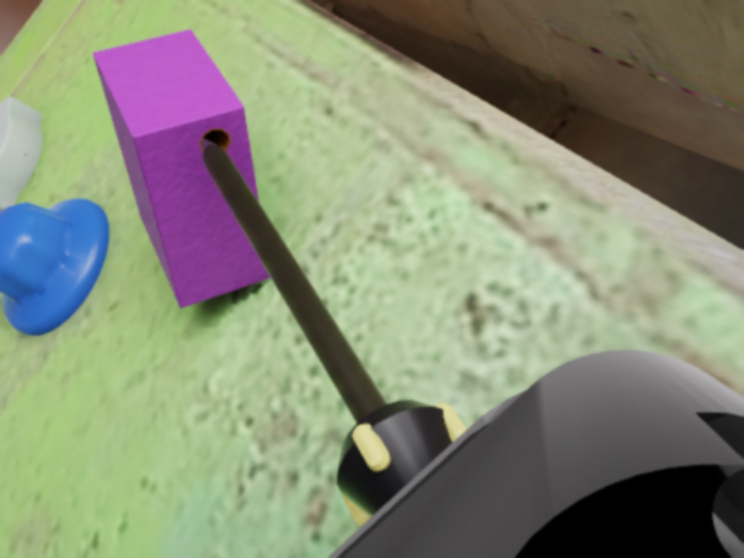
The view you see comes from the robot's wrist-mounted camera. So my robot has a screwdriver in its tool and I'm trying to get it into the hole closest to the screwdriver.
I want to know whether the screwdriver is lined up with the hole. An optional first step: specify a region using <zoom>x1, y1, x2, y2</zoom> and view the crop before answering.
<zoom>120, 30, 280, 190</zoom>
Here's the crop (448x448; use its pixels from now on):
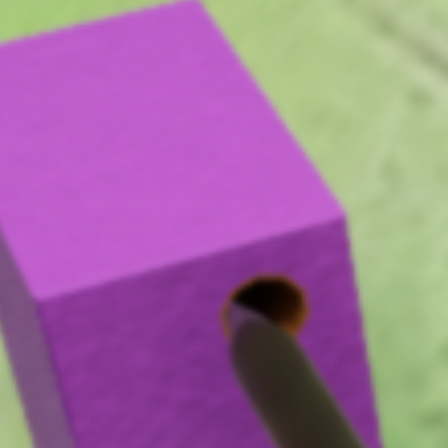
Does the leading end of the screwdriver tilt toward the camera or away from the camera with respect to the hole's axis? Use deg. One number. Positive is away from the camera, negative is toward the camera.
1
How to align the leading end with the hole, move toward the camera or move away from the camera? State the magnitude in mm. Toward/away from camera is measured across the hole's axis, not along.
away, 8.1 mm
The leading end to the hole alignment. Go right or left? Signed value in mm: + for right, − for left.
2.0
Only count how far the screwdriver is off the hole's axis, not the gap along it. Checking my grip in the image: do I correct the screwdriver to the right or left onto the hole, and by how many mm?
Right, 2.0 mm
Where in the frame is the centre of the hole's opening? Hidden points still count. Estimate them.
x=265, y=313
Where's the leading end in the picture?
x=228, y=298
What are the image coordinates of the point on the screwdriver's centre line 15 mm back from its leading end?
x=284, y=389
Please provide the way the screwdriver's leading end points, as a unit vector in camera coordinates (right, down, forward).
[-0.44, -0.60, 0.67]
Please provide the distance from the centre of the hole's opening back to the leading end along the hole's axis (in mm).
7.0 mm
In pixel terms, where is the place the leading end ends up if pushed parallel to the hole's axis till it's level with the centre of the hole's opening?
x=204, y=258
